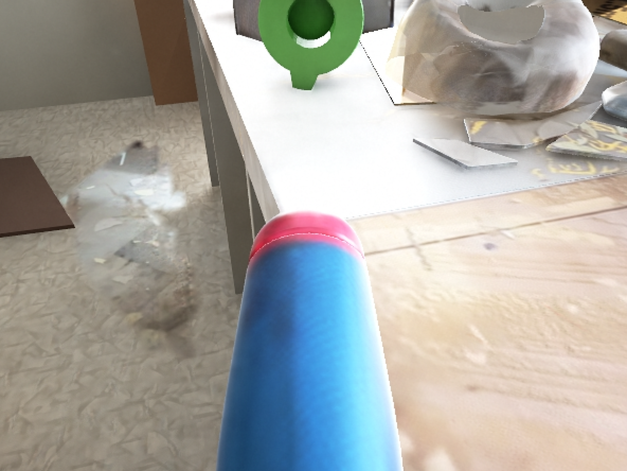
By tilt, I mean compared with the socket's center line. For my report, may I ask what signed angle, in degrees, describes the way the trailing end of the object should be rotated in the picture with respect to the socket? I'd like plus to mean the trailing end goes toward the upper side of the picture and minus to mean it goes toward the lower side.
+9°

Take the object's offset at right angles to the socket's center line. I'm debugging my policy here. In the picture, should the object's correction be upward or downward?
Downward

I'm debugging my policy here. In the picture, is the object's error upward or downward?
Upward
